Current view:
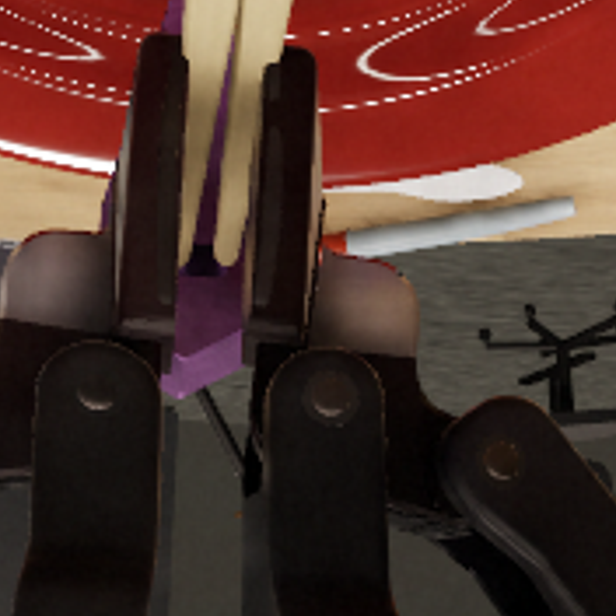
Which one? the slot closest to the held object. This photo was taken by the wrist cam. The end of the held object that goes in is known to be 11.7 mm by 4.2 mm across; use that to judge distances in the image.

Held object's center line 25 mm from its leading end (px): [213, 171]
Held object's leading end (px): [201, 255]
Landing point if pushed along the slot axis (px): [200, 263]
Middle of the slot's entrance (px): [187, 259]
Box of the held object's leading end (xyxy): [165, 243, 237, 267]
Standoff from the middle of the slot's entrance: 4 mm
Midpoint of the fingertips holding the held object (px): [224, 82]

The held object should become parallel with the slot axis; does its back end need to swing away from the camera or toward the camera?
Toward
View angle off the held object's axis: 29°
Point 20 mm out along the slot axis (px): [192, 217]
